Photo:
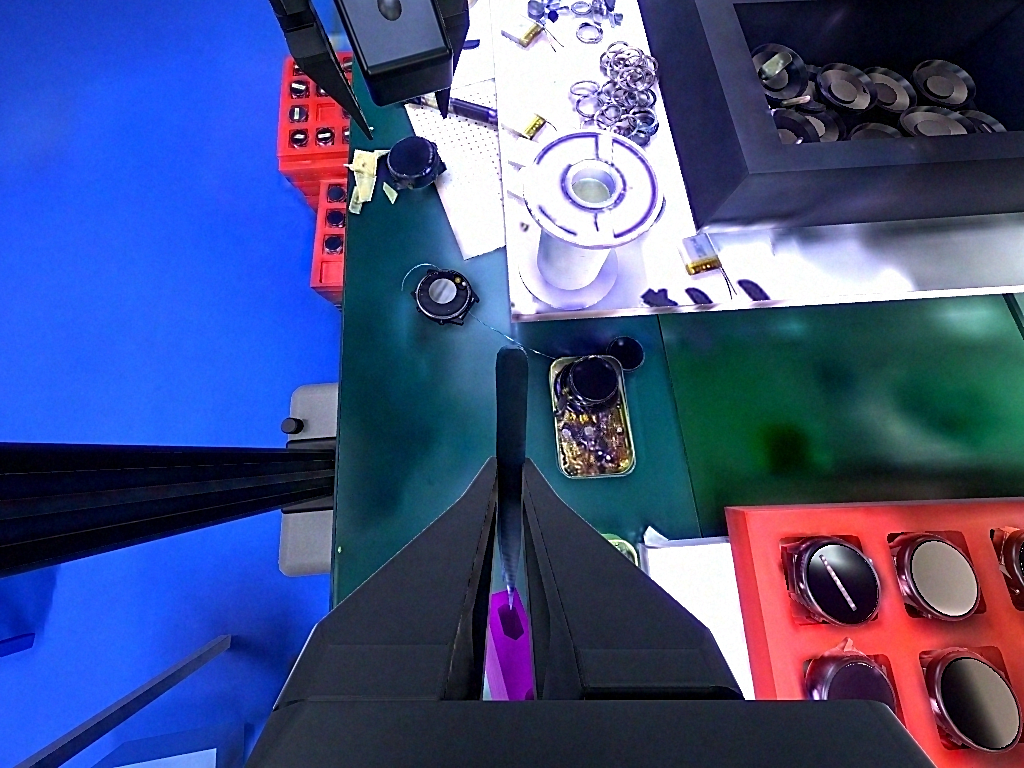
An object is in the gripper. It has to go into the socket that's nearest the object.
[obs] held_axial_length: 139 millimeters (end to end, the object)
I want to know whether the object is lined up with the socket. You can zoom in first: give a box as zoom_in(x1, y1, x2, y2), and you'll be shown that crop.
zoom_in(390, 460, 620, 690)
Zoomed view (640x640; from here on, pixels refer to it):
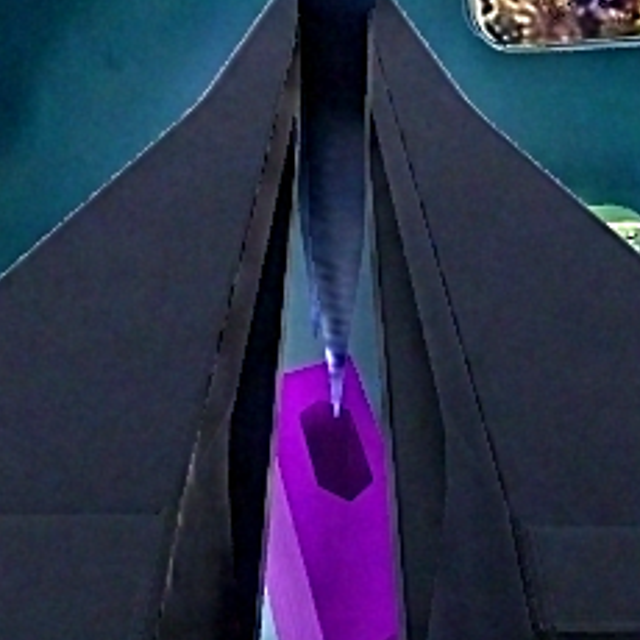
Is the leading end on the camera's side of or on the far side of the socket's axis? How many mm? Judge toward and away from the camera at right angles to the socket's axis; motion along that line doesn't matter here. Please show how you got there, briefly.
Leading end at [325, 373], socket at [334, 447]
Gap along the axis ≈ 10.1 mm
Pushed straight in, it lands at [324, 414]
Its miss has a component of 32.5 px away from the camera
Scale that way ≈ 5.49 px/mm
Offset = 32.5 / 5.49 = 5.9 mm
Final answer: far side, 5.9 mm
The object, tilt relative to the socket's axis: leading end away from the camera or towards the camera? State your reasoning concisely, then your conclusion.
If it were straight, the object would be seen about 39° from end-on
It's seen about 23° from end-on
Its tail end leans 39 - 23 = 16° towards the camera, so its leading end points away from the camera
Final answer: away
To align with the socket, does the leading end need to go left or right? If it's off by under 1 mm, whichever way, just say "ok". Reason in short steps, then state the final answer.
Leading end at [325, 373], socket at [334, 447]
Gap along the axis ≈ 10.1 mm
Pushed straight in, it lands at [324, 414]
Its miss has a component of 12.1 px left
Scale that way ≈ 5.44 px/mm
Offset = 12.1 / 5.44 = 2.2 mm
Final answer: right
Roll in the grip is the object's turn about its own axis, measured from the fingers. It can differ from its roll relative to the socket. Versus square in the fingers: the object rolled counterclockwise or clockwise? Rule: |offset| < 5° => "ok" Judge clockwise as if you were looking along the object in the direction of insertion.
counterclockwise
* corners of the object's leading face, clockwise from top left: [312, 335], [317, 333], [339, 414], [334, 416]
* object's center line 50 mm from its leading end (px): [329, 215]
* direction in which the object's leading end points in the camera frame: [-0.02, 0.85, 0.53]
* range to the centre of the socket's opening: 19.4 cm
